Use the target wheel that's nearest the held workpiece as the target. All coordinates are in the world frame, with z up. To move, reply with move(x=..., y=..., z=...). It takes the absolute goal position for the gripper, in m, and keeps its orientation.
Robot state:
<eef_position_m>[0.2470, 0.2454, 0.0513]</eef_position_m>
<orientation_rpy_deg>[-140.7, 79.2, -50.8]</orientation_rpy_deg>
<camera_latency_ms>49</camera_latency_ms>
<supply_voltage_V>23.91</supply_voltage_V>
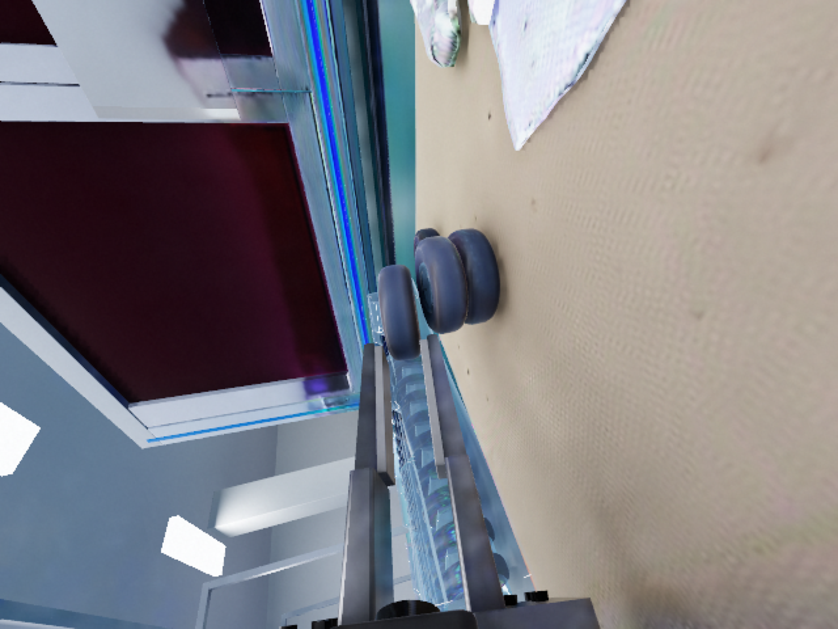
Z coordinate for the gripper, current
0.0513
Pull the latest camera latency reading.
49 ms
